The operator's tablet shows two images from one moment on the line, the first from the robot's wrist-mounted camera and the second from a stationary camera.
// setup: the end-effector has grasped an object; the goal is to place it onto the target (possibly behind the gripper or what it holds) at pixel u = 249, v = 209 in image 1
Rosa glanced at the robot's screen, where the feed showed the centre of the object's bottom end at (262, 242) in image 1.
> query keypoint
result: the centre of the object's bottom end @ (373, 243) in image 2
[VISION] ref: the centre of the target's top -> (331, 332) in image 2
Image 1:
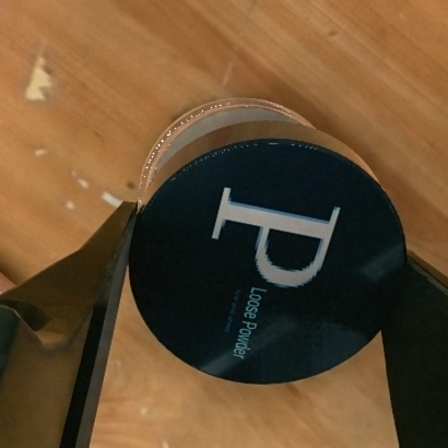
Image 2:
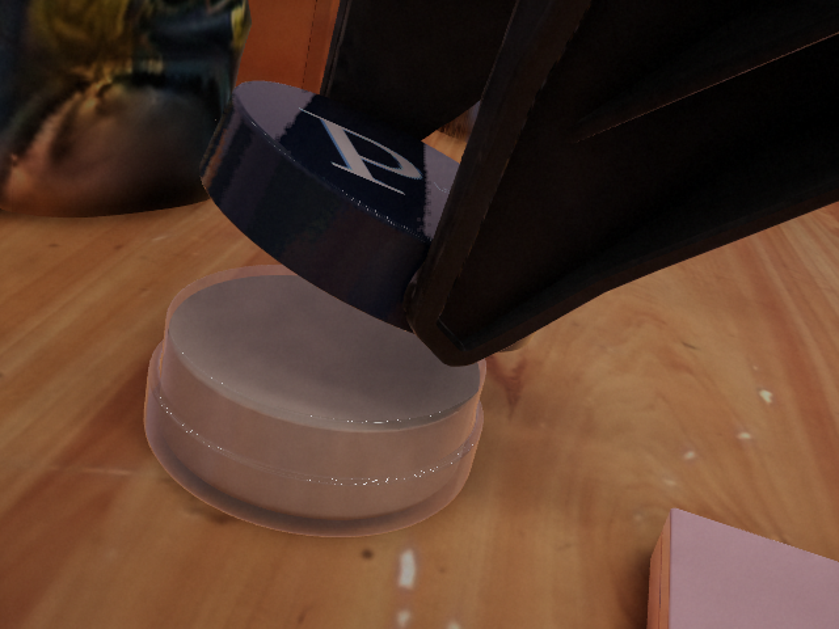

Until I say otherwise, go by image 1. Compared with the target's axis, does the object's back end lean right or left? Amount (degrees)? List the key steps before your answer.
Leading end at (262, 242)
10 mm back along its center line: (266, 262)
If it were straight, that would be at (270, 251)
The difference has a component of 3.8 px left
At about 4.21 px/mm, that's 3.8 / 4.21 = 0.9 mm
Its back end leans asin(0.9 / 10) = 5° that way, so its leading end points right
Answer: Left, 5°
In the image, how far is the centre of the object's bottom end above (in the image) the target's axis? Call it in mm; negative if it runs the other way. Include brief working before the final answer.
Leading end at (262, 242), target at (249, 209)
Gap along the axis ≈ 16.9 mm
Pushed straight on, it lands at (251, 228)
Its miss has a component of 18.7 px down in the image
Scale that way ≈ 3.59 px/mm
Offset = 18.7 / 3.59 = 5.2 mm
Answer: -5.2
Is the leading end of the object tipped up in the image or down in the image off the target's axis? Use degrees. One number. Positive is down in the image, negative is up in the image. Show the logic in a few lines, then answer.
Leading end at (262, 242)
10 mm back along its center line: (266, 262)
If it were straight, that would be at (270, 251)
The difference has a component of 11.1 px down in the image
At about 4.21 px/mm, that's 11.1 / 4.21 = 2.6 mm
Its back end leans asin(2.6 / 10) = 15° that way, so its leading end points up in the image
Answer: -15
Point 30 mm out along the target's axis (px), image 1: (270, 232)
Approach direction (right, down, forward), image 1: [-0.11, -0.06, 0.99]
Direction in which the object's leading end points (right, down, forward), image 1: [-0.01, -0.32, 0.95]
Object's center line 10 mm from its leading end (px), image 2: (400, 194)
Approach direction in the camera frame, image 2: [-0.21, 0.88, 0.42]
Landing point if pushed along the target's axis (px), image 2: (355, 329)
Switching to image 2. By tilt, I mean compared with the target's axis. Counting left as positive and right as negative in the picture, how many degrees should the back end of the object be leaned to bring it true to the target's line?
16°
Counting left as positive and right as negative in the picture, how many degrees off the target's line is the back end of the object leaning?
-16°
